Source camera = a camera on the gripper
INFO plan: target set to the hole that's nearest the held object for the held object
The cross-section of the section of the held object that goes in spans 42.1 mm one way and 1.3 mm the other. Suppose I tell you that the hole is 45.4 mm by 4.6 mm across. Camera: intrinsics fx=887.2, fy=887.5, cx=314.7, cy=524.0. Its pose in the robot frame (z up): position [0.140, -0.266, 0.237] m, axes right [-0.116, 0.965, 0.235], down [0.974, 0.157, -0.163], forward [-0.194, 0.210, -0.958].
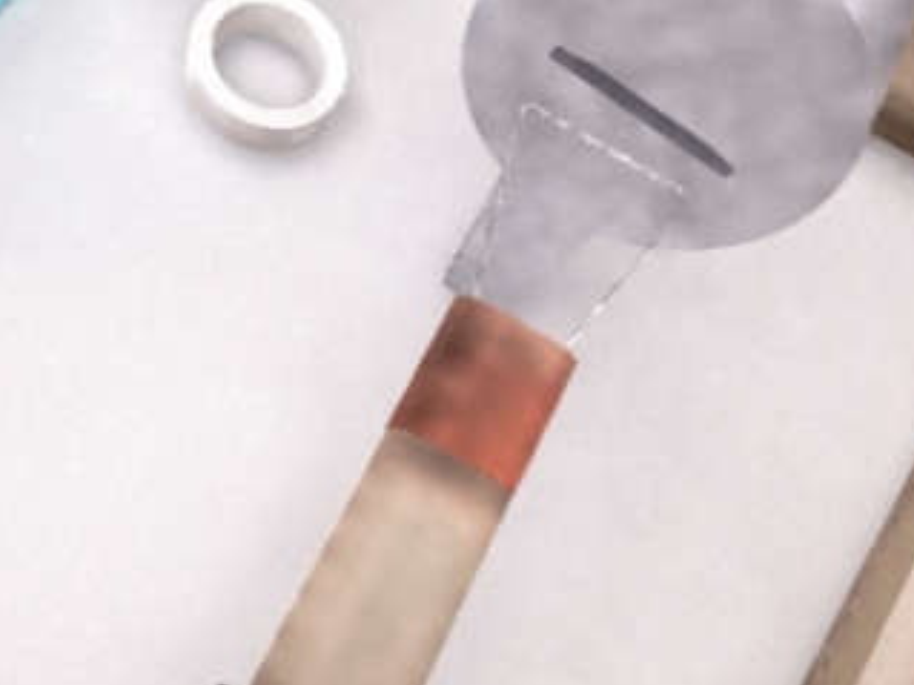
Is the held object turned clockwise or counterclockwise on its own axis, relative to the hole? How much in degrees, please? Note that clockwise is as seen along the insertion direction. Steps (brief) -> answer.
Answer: Across its leading end, its midline runs from (526, 100) to (692, 194)
Matched to the hole, that would run from (530, 93) to (686, 200)
So it's rolled about 6° counterclockwise
So: Counterclockwise, 6 deg

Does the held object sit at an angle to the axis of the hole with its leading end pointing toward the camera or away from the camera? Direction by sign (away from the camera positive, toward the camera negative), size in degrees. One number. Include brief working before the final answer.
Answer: If it were straight, the held object would be seen about 47° from end-on
It's seen about 48° from end-on
Its tail end leans 48 - 47 = 1° away from the camera, so its leading end points toward the camera
So: -1

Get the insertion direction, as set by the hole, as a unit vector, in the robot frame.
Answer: [-0.93, 0.36, 0.00]

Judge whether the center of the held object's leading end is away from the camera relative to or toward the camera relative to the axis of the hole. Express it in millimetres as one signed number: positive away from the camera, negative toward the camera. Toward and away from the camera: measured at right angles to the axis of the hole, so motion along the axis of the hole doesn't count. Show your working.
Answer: Leading end at (609, 147), hole at (644, 112)
Gap along the axis ≈ 2.7 mm
Pushed straight in, it lands at (614, 138)
Its miss has a component of 36.1 px away from the camera
Scale that way ≈ 3.82 px/mm
Offset = 36.1 / 3.82 = 9.5 mm
So: 9.5

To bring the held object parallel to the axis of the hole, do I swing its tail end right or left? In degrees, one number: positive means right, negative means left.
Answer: 0

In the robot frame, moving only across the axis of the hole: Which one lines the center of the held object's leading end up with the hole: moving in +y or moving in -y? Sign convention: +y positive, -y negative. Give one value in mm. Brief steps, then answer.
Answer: Move right ≈ 3.3 mm, along [0.35, 0.90, 0.25]
Move away from the camera ≈ -9.4 mm, along [0.09, 0.23, -0.97]
y: 3.3 × 0.9 + -9.4 × 0.23 = 0.8 mm
So: 0.8
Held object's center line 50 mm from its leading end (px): (514, 335)
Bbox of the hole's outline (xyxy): [552, 50, 732, 174]
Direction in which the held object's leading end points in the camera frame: [0.46, -0.85, 0.25]
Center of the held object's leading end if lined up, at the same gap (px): (640, 121)
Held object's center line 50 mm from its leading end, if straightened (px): (516, 334)
